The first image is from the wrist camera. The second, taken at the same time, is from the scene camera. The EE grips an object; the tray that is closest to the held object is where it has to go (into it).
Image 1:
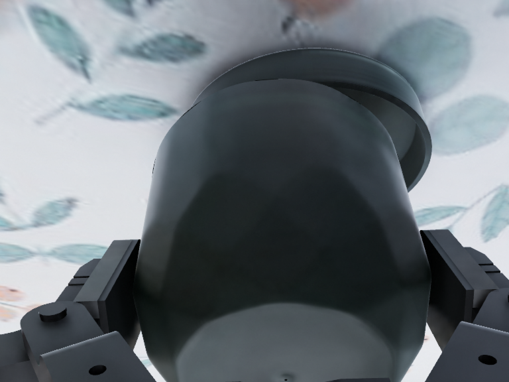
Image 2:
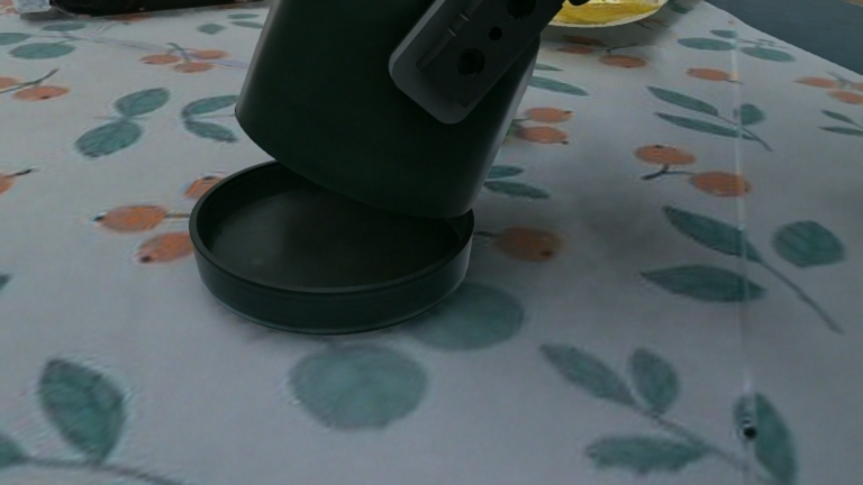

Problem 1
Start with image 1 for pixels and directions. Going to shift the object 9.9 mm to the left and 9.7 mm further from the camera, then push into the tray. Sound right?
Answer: Not yet. That move goes the wrong way. Tilt the object's rear end 21° further from the camera, pivoting on its leading end. Shift the object 9.9 mm to the right and 9.7 mm further from the camera. Then slide it straight in.
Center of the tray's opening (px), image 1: [304, 170]
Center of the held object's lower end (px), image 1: [276, 193]
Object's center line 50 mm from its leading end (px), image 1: [282, 315]
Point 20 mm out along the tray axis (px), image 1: [309, 221]
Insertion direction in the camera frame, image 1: [-0.03, -0.83, 0.55]
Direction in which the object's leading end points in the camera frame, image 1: [0.00, -0.58, 0.82]
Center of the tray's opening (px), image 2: [335, 210]
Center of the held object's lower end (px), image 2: [361, 149]
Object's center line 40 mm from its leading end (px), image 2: [411, 24]
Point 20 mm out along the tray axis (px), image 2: [333, 149]
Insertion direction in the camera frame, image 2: [-0.05, 0.85, 0.52]
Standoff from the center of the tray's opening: 14.9 mm
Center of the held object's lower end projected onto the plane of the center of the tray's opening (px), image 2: [361, 193]
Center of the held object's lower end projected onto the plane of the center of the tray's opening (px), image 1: [273, 155]
